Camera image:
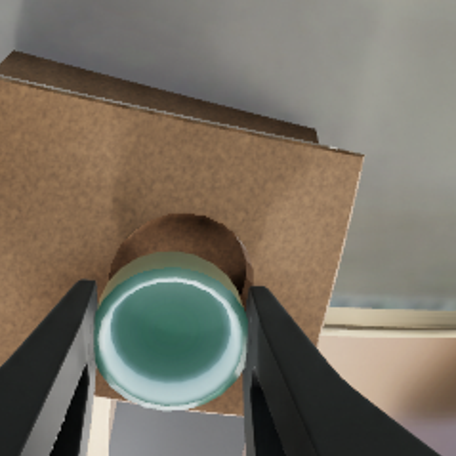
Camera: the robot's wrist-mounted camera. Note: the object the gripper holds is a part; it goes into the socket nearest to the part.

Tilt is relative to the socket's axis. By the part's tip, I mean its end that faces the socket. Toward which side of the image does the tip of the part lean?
Right
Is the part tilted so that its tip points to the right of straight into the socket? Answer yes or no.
yes
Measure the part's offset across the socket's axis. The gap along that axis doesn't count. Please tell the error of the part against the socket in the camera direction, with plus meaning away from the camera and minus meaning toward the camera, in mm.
+3 mm
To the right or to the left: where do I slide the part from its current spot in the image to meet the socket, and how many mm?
To the right, 4 mm
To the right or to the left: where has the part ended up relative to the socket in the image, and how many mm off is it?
To the left, 4 mm
